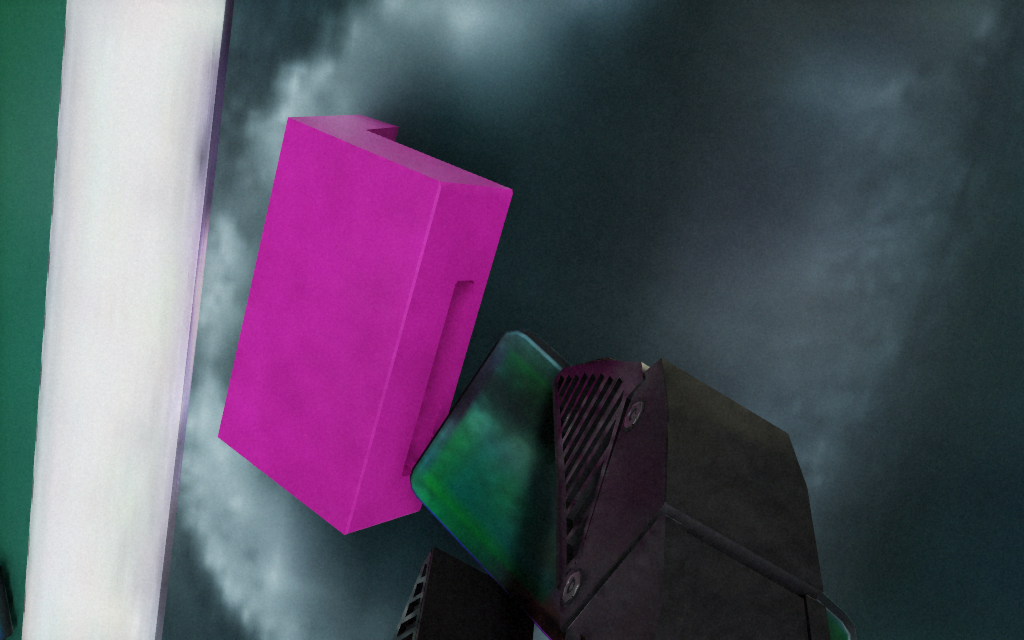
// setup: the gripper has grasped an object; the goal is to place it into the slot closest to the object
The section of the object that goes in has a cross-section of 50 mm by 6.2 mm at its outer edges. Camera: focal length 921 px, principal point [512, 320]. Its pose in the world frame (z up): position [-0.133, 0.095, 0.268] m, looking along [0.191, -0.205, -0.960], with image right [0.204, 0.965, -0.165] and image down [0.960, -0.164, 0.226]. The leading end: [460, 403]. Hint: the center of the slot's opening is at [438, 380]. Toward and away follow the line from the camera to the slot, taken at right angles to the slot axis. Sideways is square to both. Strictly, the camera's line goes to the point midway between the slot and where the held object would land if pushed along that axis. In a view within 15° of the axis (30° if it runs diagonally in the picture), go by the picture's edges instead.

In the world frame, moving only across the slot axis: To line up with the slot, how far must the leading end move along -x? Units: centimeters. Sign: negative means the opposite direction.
0.12
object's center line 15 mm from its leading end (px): [504, 446]
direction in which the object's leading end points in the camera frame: [-0.69, -0.62, 0.37]
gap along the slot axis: 0.91 cm

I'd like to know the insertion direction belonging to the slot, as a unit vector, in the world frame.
[-0.42, -0.77, -0.48]

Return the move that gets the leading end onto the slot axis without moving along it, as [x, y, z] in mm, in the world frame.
[-1.2, 1.3, -1.1]
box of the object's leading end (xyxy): [404, 325, 519, 477]

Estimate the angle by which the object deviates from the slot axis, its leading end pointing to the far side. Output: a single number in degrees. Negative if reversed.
-12
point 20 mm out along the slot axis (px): [500, 417]
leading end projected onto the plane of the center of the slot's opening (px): [433, 387]

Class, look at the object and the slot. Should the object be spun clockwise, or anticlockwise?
anticlockwise

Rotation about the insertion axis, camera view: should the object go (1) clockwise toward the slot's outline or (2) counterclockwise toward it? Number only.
2

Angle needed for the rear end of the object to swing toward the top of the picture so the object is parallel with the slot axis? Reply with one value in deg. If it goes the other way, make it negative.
13

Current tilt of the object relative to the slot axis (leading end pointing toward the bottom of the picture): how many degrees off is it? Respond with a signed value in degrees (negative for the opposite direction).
-13
